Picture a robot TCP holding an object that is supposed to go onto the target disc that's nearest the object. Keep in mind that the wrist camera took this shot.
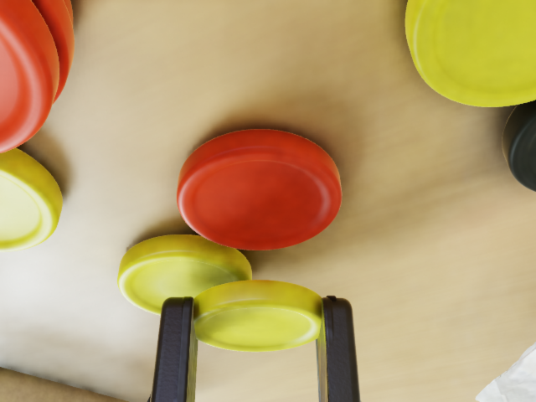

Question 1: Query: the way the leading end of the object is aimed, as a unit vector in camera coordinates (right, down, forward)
[-0.02, -0.83, 0.55]

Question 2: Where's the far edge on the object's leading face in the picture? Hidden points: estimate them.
(253, 331)

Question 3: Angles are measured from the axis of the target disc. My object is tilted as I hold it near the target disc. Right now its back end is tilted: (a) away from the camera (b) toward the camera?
a

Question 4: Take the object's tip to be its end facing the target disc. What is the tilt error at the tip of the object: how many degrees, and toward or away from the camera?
4.9° toward the camera

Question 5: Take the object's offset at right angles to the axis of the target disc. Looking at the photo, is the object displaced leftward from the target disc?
No

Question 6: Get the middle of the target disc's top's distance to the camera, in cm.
13.1 cm

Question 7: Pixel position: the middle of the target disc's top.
(185, 290)

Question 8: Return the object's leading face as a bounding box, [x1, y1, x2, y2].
[189, 278, 326, 331]

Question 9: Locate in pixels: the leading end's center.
(257, 307)

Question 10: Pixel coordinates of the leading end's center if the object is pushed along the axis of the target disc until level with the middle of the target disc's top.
(257, 289)

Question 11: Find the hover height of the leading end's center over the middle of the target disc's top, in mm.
4.7 mm

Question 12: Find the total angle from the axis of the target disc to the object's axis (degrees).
5.0 degrees

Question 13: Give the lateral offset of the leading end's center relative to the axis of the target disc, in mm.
17.2 mm
